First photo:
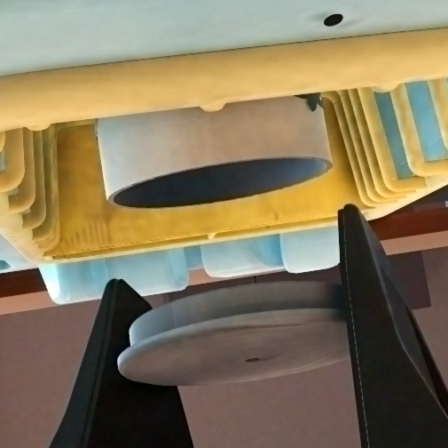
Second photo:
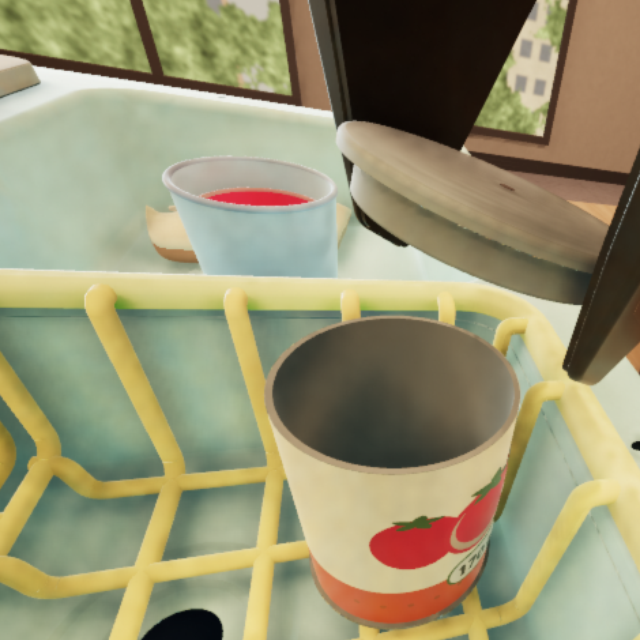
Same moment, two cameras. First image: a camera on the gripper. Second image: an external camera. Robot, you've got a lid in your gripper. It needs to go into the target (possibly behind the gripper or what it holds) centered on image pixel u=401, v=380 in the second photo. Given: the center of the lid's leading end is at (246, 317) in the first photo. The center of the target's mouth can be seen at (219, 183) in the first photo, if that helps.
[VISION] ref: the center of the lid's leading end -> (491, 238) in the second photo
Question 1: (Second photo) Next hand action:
Tilt the lid's rear end 12° left and 6° towards the camera, pivoting on its leading end. Move the lid 13.0 mm left and 3.9 mm towards the camera. Then push it straight in.
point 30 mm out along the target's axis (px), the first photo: (244, 336)
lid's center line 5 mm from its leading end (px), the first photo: (250, 345)
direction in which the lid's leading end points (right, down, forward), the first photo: [-0.13, -0.94, 0.33]
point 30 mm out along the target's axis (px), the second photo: (401, 211)
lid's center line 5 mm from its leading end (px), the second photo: (502, 205)
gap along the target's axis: 26.8 mm
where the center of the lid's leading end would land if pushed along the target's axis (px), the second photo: (472, 374)
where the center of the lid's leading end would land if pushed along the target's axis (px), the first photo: (222, 169)
